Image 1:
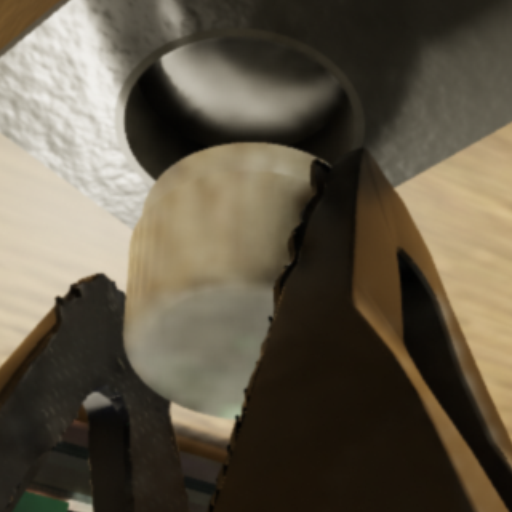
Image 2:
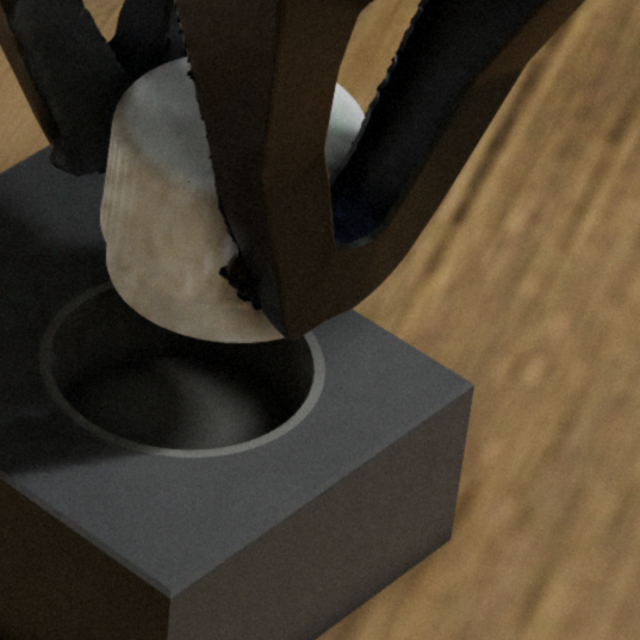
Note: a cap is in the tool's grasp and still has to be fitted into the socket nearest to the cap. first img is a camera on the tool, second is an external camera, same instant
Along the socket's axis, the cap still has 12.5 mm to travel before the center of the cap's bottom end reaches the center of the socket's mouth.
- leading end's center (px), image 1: (253, 222)
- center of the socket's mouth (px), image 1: (239, 130)
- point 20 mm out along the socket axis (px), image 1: (231, 238)
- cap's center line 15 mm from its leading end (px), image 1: (249, 313)
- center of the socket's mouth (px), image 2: (181, 361)
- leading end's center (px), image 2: (229, 266)
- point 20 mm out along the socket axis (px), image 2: (191, 228)
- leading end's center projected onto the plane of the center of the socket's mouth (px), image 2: (222, 347)
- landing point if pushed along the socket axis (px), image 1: (256, 158)
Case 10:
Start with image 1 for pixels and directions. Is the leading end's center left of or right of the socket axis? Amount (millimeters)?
2.6 mm right
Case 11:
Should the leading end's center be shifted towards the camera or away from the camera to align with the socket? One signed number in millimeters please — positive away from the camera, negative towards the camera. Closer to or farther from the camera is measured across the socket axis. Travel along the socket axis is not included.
-4.9
